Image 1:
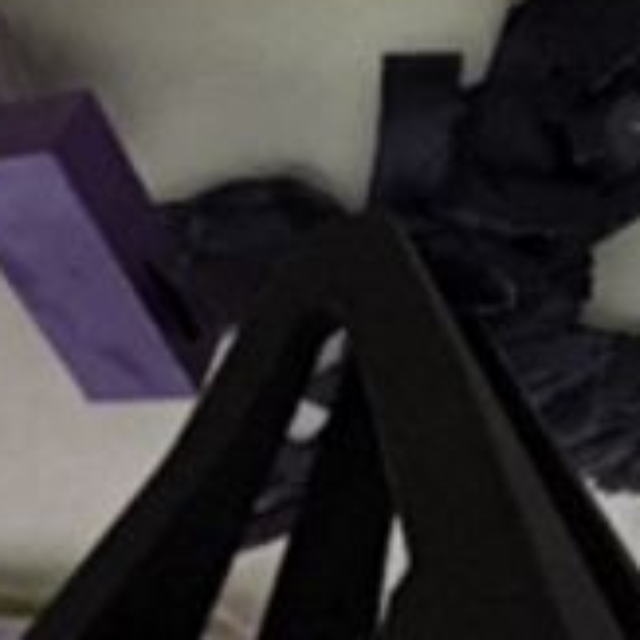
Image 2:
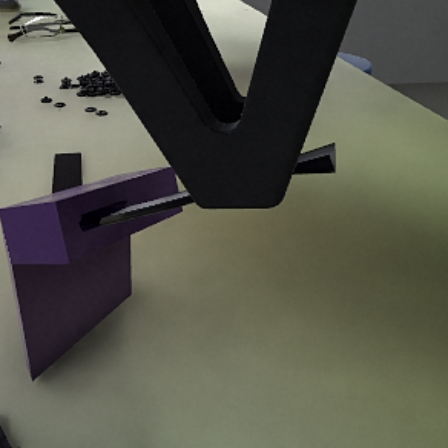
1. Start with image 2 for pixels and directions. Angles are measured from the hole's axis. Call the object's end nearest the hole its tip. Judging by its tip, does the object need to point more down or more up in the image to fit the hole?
up
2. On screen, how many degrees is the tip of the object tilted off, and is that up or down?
9°, down
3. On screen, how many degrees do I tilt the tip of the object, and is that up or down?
9°, up
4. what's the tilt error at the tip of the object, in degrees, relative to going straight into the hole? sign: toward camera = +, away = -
+5°
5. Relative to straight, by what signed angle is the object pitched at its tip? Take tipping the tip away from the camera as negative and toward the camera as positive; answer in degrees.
+5°
